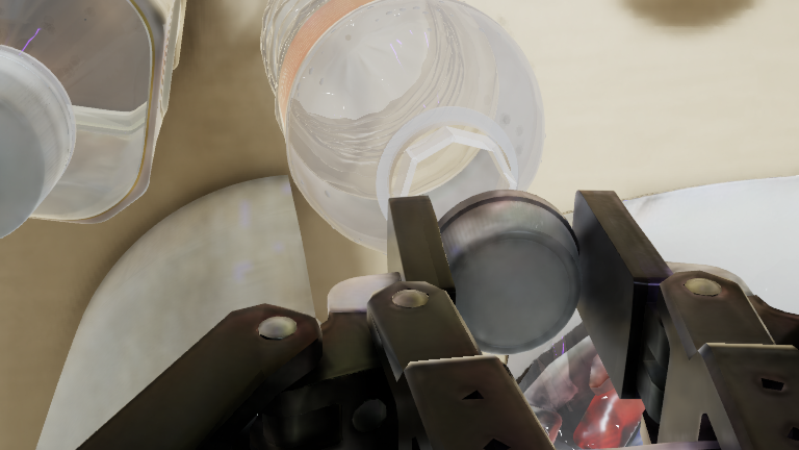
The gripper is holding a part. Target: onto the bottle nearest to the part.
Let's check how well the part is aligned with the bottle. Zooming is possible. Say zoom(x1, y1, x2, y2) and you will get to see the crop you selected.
zoom(300, 80, 660, 440)
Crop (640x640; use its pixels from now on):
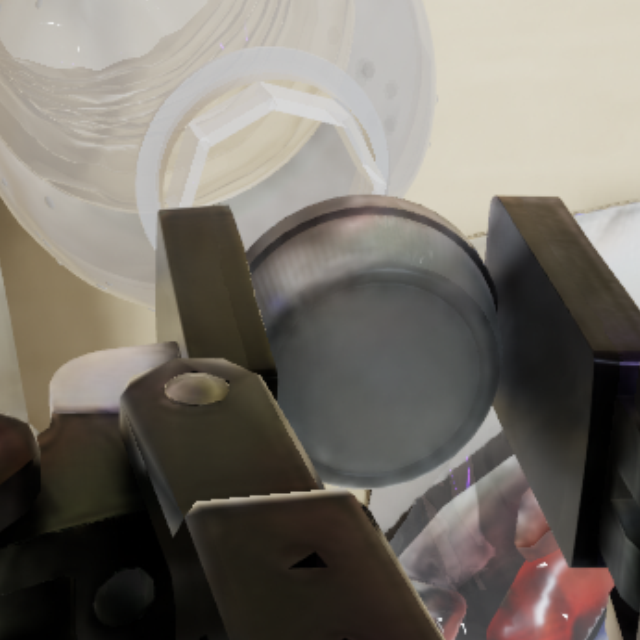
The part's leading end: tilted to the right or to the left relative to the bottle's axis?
Right
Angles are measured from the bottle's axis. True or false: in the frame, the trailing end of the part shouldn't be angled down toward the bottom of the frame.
True
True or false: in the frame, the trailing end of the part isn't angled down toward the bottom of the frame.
False
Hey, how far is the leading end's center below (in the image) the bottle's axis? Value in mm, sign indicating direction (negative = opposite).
7.1
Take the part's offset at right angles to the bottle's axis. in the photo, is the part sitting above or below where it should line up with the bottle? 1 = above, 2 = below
2
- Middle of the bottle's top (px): (281, 202)
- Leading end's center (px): (356, 327)
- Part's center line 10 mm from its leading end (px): (374, 373)
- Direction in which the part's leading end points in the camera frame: [-0.08, -0.42, 0.91]
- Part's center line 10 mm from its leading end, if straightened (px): (383, 366)
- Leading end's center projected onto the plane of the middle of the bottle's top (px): (307, 258)
